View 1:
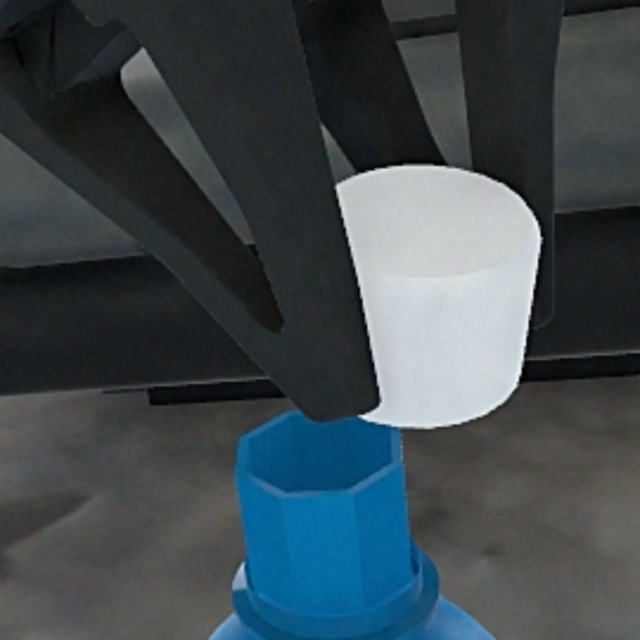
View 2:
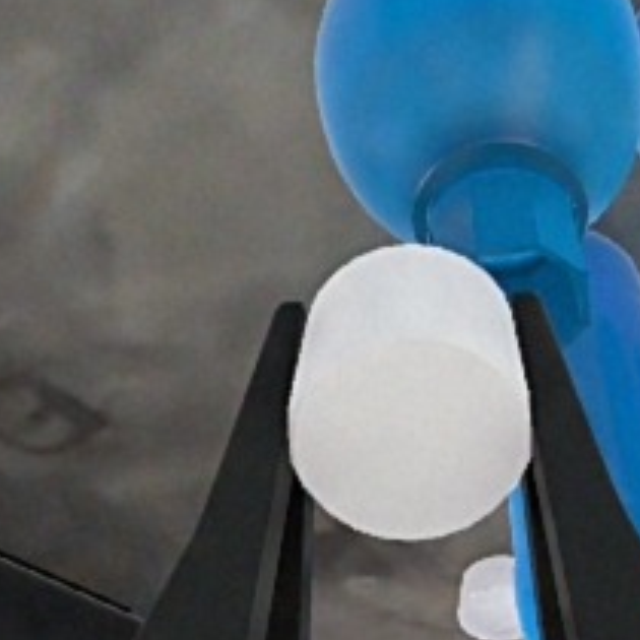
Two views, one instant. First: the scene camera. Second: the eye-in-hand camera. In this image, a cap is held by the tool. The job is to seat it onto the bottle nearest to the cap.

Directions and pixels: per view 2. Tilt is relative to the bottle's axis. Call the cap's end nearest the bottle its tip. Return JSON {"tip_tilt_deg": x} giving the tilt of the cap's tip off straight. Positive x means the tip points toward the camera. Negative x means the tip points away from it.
{"tip_tilt_deg": -12}

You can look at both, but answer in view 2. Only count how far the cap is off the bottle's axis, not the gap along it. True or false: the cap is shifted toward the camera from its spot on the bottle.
True

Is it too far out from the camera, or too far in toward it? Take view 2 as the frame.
Too far in toward the camera, 3.2 mm.

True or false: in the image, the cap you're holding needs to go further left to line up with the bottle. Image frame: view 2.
False

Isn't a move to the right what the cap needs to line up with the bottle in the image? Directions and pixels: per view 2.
Yes

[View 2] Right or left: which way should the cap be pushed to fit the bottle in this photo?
It should be pushed to the right.
